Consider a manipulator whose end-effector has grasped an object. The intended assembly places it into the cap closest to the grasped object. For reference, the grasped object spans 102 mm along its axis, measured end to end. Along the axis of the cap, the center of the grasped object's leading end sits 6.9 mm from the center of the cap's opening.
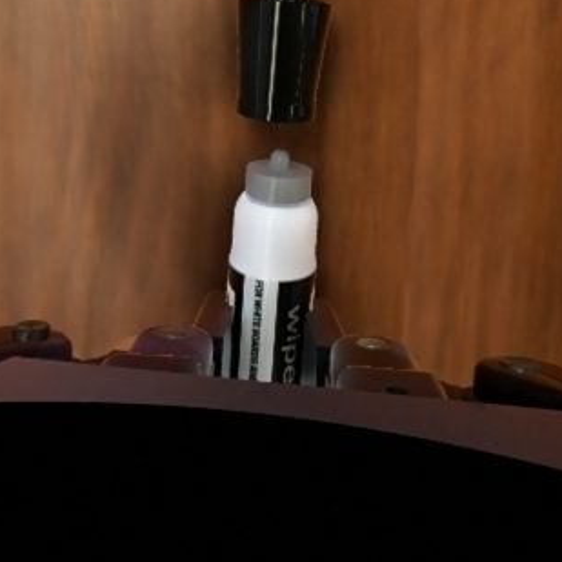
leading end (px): x=280, y=150
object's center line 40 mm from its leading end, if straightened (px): x=264, y=341
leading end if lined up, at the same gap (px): x=271, y=148
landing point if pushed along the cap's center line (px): x=283, y=115
